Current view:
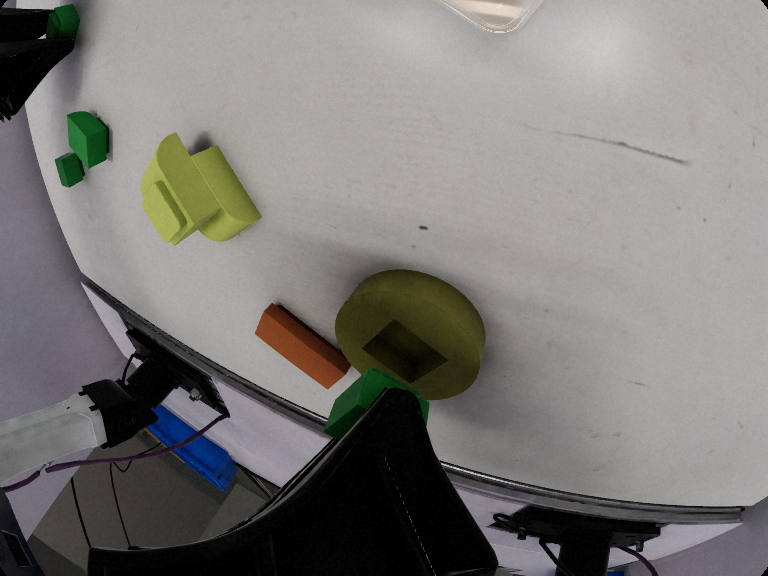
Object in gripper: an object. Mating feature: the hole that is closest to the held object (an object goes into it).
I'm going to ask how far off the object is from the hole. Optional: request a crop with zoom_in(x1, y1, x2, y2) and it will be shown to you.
zoom_in(310, 280, 490, 460)
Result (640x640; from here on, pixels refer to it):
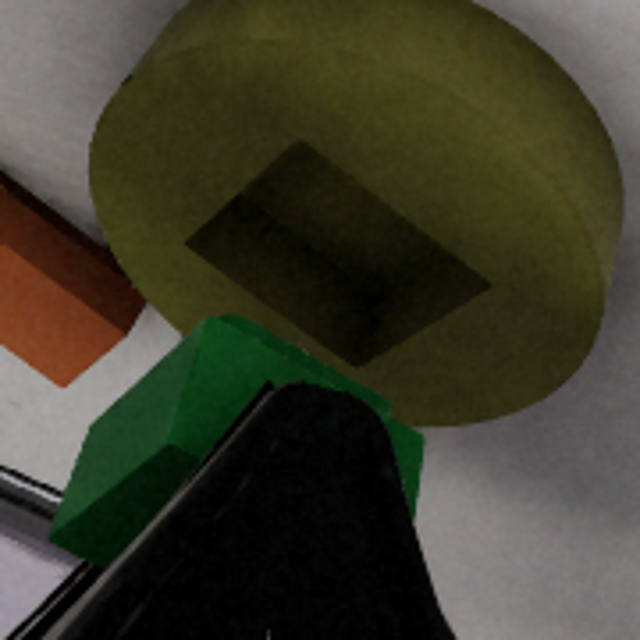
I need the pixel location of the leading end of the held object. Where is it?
[259, 403]
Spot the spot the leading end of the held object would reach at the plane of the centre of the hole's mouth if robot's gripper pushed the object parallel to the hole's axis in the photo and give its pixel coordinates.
[317, 282]
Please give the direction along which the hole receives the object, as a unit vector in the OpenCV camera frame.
[0.37, -0.57, 0.73]
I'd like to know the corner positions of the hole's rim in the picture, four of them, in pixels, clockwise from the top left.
[182, 243], [299, 137], [494, 285], [356, 369]
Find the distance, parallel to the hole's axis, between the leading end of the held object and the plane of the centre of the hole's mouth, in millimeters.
22.1 mm
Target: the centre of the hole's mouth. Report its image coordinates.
[330, 264]
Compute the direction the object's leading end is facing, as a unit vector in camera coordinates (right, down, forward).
[0.19, -0.54, 0.82]
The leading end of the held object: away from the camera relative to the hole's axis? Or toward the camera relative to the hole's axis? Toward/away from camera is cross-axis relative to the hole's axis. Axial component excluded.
away
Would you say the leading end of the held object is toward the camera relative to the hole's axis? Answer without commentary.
no
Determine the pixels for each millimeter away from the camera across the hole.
4.5
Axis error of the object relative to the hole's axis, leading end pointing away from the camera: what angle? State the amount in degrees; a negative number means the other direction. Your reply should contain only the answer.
7
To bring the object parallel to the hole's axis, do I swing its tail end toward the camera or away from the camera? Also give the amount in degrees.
away, 7°
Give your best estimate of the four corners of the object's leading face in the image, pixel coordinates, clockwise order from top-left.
[125, 398], [227, 304], [402, 405], [285, 485]
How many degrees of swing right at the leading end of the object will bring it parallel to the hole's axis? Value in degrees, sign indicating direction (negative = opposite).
9
